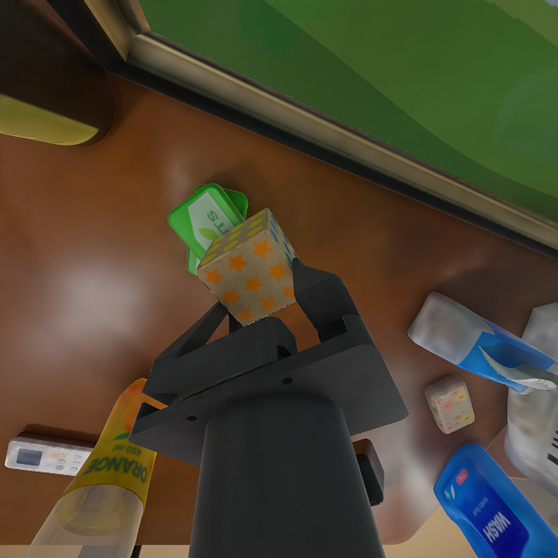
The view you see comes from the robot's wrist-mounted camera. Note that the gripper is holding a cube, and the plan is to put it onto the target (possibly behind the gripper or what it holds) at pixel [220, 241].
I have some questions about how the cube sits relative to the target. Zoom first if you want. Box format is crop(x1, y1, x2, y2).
crop(130, 110, 410, 390)
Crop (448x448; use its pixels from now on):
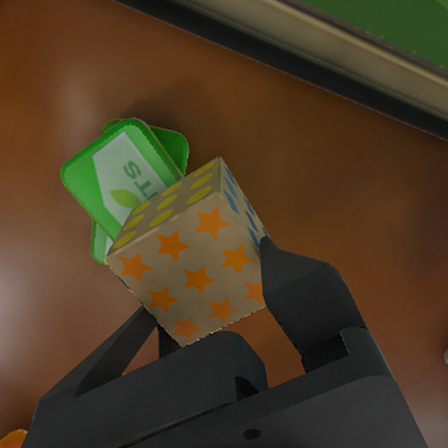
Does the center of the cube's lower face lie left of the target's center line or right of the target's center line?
Right
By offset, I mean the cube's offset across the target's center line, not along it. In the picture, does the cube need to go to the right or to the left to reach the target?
It needs to go to the left.
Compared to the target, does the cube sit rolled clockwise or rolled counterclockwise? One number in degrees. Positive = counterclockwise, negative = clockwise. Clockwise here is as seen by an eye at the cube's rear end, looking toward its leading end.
-2
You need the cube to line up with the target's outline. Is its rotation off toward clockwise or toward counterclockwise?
It's off toward clockwise.
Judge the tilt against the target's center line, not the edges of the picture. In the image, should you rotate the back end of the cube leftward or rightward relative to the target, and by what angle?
Rightward, 6°
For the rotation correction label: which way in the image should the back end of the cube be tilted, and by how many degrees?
Right, 6°
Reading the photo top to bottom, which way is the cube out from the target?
Toward the bottom
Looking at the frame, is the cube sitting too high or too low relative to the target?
Too low
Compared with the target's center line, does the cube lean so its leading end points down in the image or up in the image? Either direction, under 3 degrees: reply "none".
Up
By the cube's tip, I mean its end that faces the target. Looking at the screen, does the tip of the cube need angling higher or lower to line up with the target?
Lower
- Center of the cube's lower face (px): (203, 226)
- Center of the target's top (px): (145, 210)
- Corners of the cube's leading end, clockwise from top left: (130, 210), (220, 154), (273, 241), (190, 286)
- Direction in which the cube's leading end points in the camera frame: [-0.03, -0.50, 0.87]
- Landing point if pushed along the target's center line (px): (202, 220)
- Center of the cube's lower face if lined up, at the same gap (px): (143, 215)
